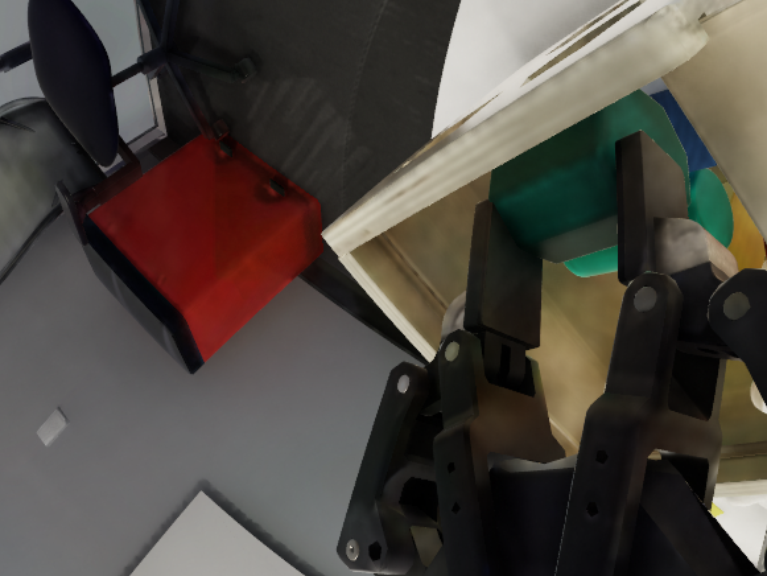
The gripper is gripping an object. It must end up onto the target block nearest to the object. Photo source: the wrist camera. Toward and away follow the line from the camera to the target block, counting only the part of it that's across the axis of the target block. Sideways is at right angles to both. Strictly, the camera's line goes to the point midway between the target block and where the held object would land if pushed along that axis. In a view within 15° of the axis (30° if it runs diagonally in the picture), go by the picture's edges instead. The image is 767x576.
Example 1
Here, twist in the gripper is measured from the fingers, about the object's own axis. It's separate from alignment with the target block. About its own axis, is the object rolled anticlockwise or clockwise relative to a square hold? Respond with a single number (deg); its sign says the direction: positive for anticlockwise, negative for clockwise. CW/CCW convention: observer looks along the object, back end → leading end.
1
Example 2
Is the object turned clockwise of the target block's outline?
No.
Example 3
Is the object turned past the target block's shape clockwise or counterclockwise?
counterclockwise
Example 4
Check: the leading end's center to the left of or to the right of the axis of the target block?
left
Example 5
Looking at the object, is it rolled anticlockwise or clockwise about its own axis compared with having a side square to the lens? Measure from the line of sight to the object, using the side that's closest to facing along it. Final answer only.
clockwise
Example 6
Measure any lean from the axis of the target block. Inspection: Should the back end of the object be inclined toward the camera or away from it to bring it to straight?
The back end should be inclined 6° away from the camera.
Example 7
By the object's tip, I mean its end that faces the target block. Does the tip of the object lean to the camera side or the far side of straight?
It leans to the far side, by 6°.
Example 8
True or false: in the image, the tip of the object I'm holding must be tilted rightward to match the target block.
False
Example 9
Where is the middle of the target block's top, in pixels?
x=660, y=137
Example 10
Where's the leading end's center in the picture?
x=620, y=154
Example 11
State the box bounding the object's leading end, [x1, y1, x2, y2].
[558, 100, 691, 201]
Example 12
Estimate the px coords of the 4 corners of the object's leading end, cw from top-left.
x=558, y=149, x=661, y=100, x=691, y=160, x=585, y=201
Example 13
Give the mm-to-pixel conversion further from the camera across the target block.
2.6
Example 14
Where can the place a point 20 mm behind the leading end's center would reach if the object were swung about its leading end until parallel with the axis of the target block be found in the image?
x=594, y=190
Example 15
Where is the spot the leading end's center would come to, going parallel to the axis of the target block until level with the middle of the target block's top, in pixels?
x=640, y=127
